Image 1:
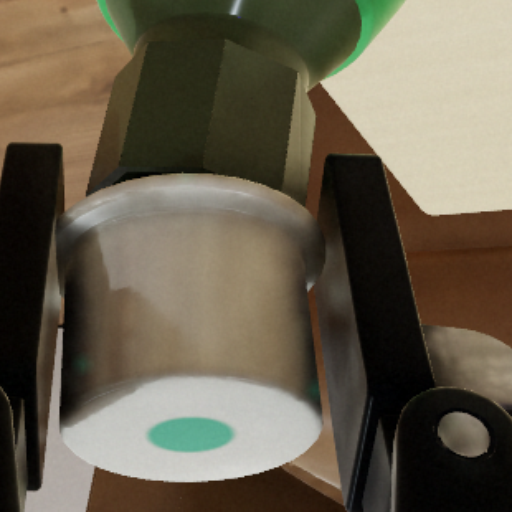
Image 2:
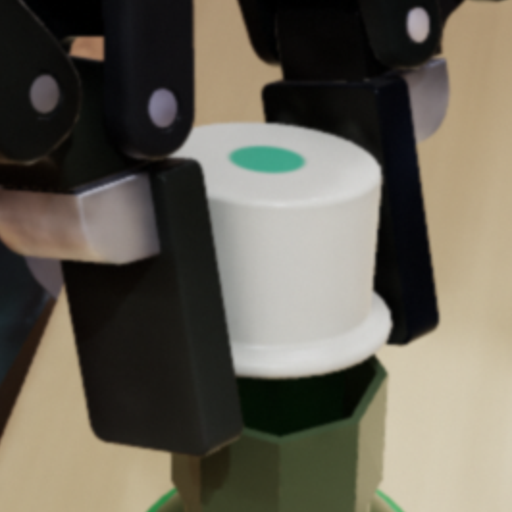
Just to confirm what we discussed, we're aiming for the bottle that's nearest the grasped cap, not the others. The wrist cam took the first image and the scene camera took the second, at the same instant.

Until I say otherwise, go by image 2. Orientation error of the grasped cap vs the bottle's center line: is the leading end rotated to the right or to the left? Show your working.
Leading end at (256, 321)
20 mm back along its center line: (266, 183)
If it were straight, that would be at (258, 200)
The difference has a component of 7.6 px to the right
At about 7.71 px/mm, that's 7.6 / 7.71 = 1.0 mm
Its rear end leans asin(1.0 / 20) = 3° that way, so its leading end points to the left
So: Left
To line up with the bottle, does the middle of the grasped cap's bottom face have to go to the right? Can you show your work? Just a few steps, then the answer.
Leading end at (256, 321), bottle at (279, 372)
Gap along the axis ≈ 6.7 mm
Pushed straight on, it lands at (256, 360)
Its miss has a component of 23.0 px to the left
Scale that way ≈ 7.39 px/mm
Offset = 23.0 / 7.39 = 3.1 mm
So: Yes
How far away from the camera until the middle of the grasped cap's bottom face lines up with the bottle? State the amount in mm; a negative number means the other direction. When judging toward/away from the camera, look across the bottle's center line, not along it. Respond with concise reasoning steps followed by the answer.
Image 2: leading end at (256, 321), bottle at (279, 372)
Image 1: leading end at (183, 251), bottle at (191, 217)
Let g be the gap along the axis, d the offset away from image 2's camera, and s the offset to the right in image 2
s ≈ -3.1 mm
In image 2 it looks 6.8 mm out along the axis: 0.77 g + 0.63 d = 6.8
In image 1 it looks 4.3 mm out along the axis: 0.91 g - 0.3 d + 0.31 s = 4.3
Solving: g = 6.7 mm, d = 2.7 mm
So: -2.7
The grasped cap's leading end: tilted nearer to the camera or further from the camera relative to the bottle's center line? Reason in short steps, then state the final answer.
If it were straight, the grasped cap would be seen about 52° from end-on
It's seen about 66° from end-on
Its rear end leans 66 - 52 = 14° further from the camera, so its leading end points nearer to the camera
So: Nearer
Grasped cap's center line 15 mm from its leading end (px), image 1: (188, 363)
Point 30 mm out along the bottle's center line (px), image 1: (148, 447)
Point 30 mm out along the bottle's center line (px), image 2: (282, 191)
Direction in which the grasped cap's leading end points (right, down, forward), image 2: [-0.10, 0.92, 0.38]
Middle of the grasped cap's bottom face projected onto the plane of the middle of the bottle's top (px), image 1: (192, 204)
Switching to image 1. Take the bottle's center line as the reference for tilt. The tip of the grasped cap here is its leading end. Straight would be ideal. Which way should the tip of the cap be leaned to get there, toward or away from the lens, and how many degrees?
Toward the lens, 8°
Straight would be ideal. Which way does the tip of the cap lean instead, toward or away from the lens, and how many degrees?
Away from the lens, 8°
